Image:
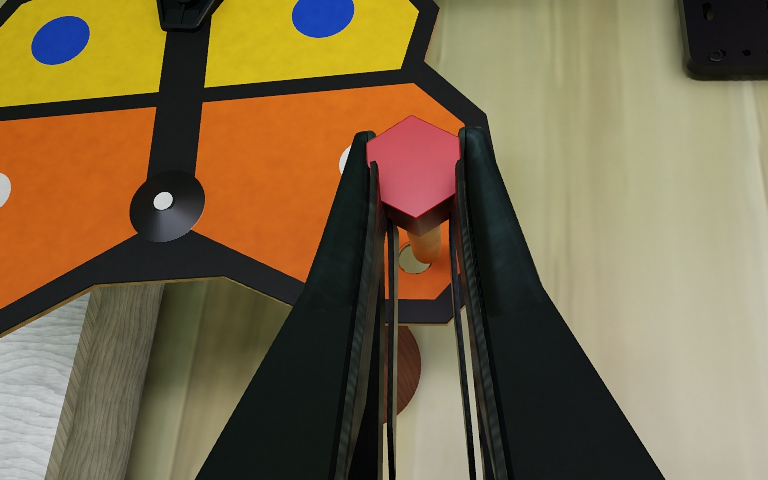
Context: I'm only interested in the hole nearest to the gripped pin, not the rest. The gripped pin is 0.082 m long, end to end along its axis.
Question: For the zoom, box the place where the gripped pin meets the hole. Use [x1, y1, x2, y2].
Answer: [380, 180, 500, 300]
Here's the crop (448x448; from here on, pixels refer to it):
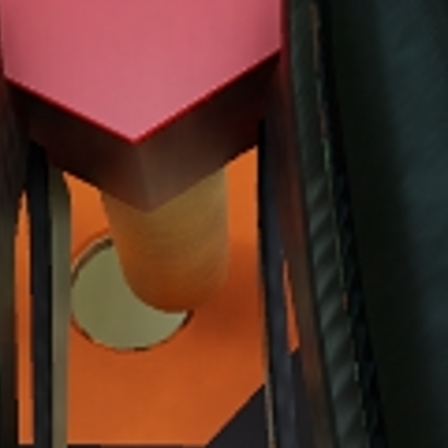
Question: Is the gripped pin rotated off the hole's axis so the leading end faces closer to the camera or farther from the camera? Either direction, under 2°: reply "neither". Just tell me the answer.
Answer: farther
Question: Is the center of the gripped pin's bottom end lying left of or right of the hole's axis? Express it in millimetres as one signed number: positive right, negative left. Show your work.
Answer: Leading end at (175, 263), hole at (129, 287)
Gap along the axis ≈ 3.7 mm
Pushed straight in, it lands at (178, 281)
Its miss has a component of 49.4 px right
Scale that way ≈ 13.15 px/mm
Offset = 49.4 / 13.15 = 3.8 mm
=> 3.8
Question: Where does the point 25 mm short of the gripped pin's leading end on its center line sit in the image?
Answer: (165, 200)
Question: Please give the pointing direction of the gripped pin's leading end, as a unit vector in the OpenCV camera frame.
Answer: [0.09, 0.18, 0.98]
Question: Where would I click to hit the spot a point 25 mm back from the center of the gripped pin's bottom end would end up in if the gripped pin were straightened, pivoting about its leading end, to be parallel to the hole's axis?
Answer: (152, 119)
